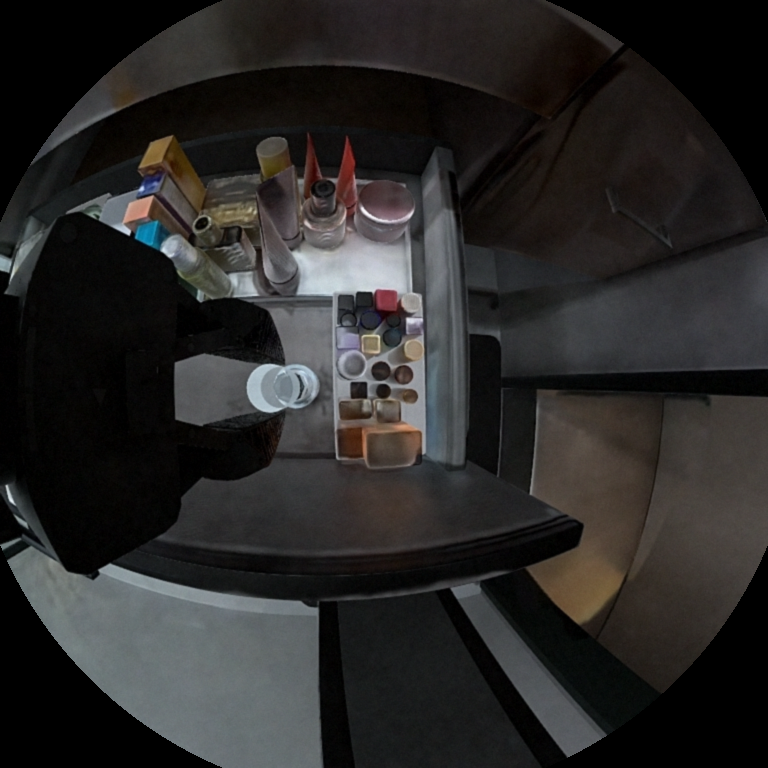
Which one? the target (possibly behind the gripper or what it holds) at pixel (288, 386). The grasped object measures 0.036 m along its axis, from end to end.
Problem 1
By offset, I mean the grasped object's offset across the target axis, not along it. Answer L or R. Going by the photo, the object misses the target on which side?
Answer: L
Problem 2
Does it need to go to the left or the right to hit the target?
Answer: right
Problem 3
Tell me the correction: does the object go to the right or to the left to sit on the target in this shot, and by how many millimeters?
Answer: To the right, 5 millimeters
